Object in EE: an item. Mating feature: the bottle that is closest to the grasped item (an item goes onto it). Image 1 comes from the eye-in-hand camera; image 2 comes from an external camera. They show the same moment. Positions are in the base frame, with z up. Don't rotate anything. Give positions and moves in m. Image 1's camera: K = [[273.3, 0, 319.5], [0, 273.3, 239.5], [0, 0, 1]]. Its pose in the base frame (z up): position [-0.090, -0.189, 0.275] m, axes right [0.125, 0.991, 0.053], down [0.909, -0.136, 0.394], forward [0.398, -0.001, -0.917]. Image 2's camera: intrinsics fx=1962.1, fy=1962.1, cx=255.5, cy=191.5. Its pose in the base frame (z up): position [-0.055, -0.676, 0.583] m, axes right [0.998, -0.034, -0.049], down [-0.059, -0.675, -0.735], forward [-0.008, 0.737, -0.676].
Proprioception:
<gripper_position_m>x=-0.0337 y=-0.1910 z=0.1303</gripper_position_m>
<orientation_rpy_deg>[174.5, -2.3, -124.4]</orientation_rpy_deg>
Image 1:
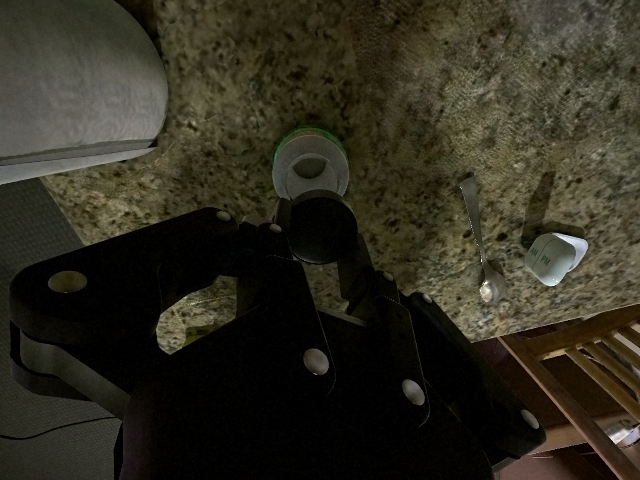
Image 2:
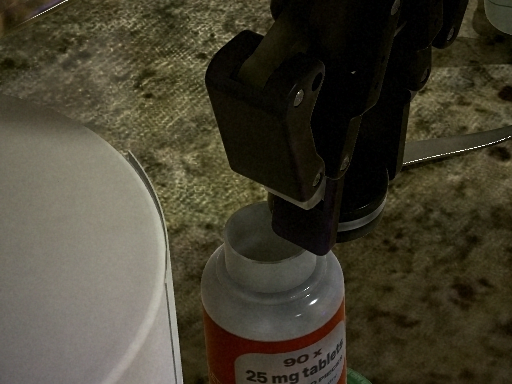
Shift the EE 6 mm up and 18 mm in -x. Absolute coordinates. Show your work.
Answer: Now at x=-0.0337 y=-0.1910 z=0.1303
Move by x=-0.0180 y=0.0000 z=0.0060
x: -0.0337 - 0.0180 = -0.0517
y: -0.1910 + 0.0000 = -0.1910
z: 0.1303 + 0.0060 = 0.1363
Answer: x=-0.0517 y=-0.1910 z=0.1363
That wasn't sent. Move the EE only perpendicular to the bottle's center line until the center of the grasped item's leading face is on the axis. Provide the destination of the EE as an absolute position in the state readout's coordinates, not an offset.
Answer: x=-0.0535 y=-0.1920 z=0.1303
